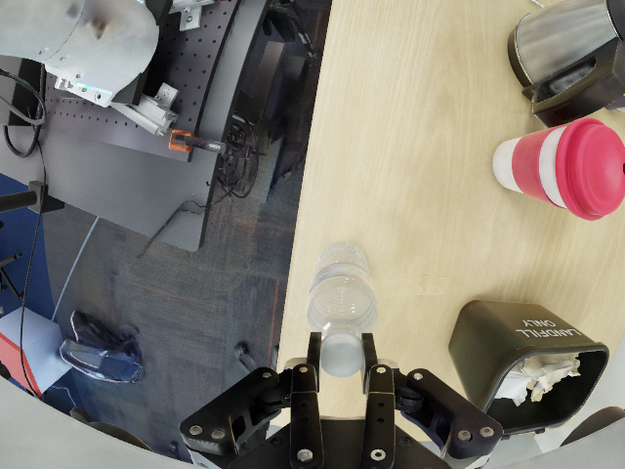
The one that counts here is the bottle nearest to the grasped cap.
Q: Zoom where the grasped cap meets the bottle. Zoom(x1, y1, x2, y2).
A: zoom(280, 270, 400, 390)
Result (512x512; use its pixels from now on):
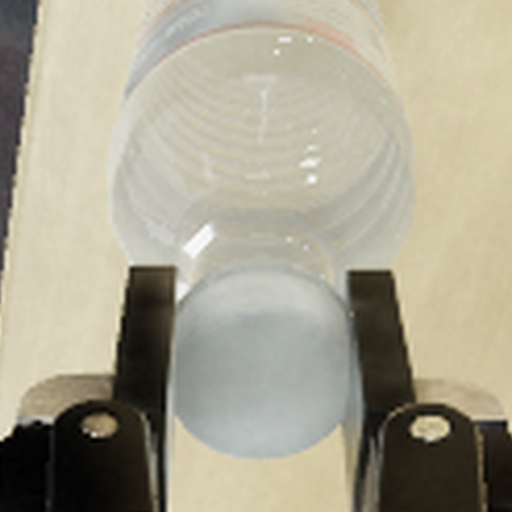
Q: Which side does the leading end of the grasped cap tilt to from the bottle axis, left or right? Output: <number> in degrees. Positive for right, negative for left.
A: -1
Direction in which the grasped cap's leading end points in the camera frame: [0.08, -0.16, 0.98]
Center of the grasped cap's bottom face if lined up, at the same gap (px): [258, 401]
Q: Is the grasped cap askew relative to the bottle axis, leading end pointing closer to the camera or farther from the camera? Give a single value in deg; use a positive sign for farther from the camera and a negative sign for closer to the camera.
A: 4
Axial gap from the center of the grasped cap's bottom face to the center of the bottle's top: 31 mm
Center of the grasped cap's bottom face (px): [261, 345]
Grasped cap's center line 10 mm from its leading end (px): [261, 380]
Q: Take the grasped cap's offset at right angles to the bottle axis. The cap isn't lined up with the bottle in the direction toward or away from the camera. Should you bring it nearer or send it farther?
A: Farther
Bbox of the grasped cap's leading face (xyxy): [163, 260, 358, 422]
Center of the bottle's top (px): [260, 294]
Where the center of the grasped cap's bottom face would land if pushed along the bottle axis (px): [262, 242]
